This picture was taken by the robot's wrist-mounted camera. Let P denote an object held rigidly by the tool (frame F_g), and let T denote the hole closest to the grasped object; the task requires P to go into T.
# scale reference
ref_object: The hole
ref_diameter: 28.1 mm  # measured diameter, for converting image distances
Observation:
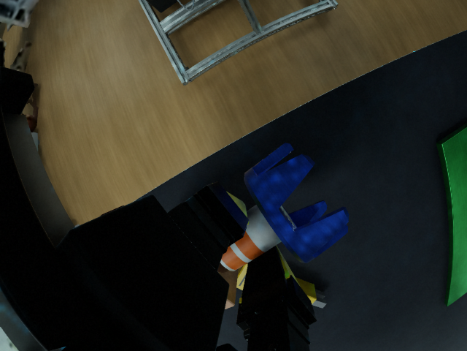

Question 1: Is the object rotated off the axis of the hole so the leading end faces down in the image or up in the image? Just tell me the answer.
Down
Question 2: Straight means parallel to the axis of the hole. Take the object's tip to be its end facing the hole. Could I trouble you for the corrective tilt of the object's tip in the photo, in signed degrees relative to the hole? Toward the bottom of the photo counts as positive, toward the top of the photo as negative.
-2.0°
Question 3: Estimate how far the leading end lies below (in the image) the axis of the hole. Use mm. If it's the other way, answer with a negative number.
3.4
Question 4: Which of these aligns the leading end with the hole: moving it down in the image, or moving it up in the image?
Up
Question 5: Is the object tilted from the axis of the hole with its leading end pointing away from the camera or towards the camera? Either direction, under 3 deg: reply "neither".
Towards
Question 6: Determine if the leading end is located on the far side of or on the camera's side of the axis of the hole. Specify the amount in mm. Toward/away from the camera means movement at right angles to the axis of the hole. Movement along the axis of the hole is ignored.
Camera's side, 1.2 mm
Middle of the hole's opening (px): (215, 250)
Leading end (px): (223, 252)
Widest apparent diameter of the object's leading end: 42 px
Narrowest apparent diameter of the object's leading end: 16 px
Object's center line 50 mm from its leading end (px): (298, 202)
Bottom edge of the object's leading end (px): (234, 270)
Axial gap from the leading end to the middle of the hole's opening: 4.3 mm
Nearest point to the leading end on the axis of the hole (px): (221, 247)
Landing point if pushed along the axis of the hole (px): (217, 256)
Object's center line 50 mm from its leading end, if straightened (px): (299, 205)
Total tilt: 8.1 deg
